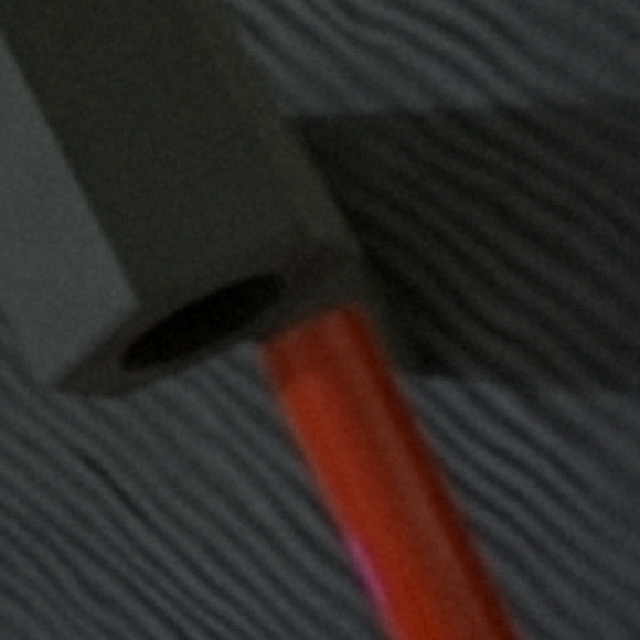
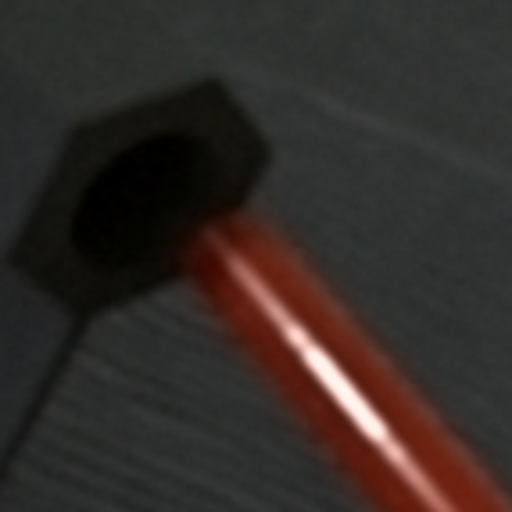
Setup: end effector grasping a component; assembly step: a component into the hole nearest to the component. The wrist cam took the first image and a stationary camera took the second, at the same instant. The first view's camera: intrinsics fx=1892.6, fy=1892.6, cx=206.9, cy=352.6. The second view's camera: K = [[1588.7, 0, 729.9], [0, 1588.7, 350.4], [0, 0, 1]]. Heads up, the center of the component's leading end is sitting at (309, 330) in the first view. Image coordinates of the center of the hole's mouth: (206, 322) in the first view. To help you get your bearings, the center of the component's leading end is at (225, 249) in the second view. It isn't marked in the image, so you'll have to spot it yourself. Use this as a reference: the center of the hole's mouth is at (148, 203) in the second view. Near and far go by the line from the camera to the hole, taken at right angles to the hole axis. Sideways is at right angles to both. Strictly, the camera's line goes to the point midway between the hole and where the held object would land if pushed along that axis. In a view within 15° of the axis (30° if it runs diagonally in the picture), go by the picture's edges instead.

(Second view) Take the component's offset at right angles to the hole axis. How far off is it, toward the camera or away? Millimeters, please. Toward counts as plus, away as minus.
-5.5 mm

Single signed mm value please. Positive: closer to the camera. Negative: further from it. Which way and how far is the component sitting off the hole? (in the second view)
-5.5

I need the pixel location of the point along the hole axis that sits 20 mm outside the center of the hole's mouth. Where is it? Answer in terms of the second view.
(315, 367)

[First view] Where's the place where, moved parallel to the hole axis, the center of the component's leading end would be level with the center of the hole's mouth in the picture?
(282, 280)

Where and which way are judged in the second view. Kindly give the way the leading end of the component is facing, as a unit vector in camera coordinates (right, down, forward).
[-0.65, -0.66, 0.37]

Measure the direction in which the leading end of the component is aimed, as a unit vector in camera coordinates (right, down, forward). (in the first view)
[-0.42, -0.89, 0.16]

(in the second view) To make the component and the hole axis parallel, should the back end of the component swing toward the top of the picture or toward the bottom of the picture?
Up

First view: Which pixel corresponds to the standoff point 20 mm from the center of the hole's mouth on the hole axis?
(346, 592)

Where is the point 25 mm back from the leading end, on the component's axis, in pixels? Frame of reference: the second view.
(411, 470)

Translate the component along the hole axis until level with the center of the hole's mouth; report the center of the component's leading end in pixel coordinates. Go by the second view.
(196, 220)

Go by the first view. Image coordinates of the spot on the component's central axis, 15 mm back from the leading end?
(409, 539)

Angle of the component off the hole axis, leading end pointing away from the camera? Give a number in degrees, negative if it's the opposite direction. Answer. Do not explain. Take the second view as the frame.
1

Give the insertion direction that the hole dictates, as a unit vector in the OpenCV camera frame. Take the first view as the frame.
[-0.45, -0.86, 0.23]

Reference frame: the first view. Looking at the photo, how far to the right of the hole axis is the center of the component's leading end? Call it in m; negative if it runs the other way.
0.0058

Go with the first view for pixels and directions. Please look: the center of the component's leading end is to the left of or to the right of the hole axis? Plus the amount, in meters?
Right, 0.0058 m
